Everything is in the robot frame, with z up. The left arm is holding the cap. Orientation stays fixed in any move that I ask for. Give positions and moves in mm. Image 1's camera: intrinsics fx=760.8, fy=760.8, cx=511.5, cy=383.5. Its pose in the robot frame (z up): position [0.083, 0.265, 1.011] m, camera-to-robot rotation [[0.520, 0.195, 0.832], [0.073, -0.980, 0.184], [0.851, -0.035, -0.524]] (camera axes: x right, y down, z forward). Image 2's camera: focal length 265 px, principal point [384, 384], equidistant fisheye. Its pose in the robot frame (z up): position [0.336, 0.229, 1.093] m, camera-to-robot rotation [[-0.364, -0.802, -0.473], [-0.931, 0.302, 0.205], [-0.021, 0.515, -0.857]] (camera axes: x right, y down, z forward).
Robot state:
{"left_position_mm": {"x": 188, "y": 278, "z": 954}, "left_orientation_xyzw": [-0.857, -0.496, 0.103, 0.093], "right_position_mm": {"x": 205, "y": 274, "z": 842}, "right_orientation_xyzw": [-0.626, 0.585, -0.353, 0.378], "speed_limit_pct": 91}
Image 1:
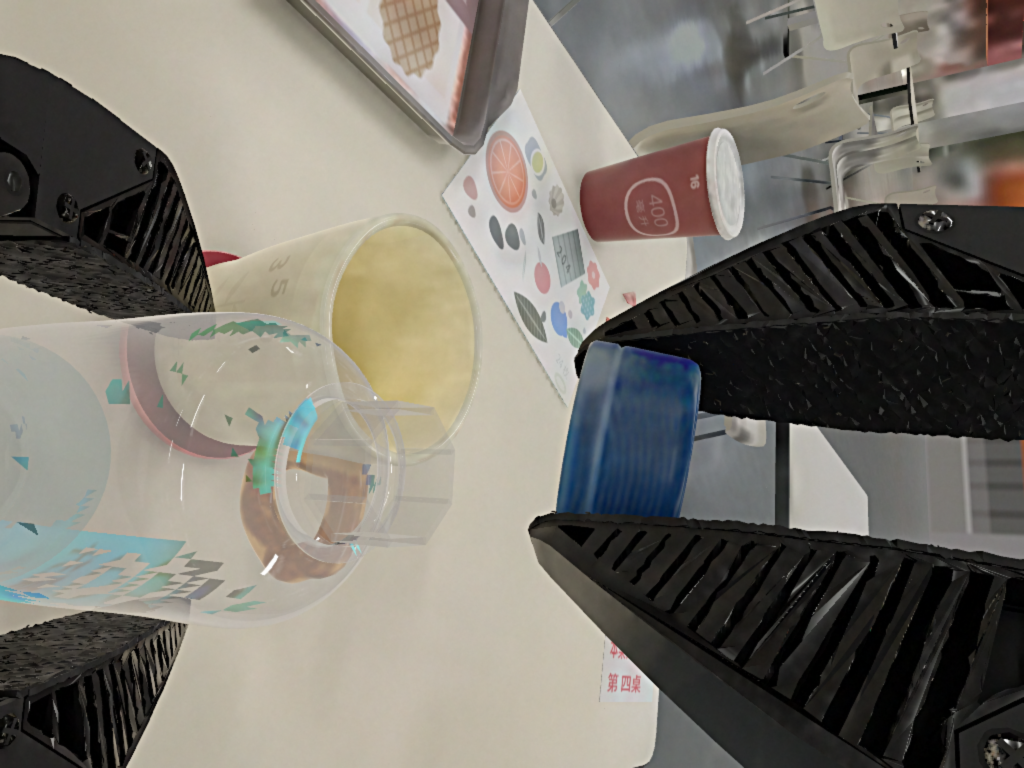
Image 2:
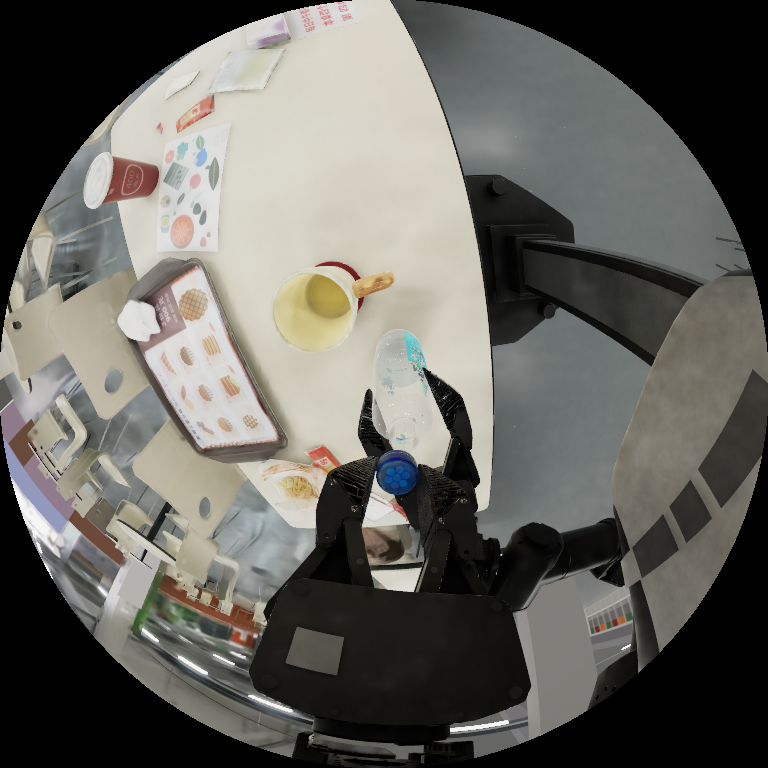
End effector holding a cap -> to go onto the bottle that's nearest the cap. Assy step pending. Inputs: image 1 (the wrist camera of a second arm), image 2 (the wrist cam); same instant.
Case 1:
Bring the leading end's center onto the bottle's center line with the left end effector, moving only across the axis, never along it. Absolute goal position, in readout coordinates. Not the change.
{"x": 186, "y": 272, "z": 954}
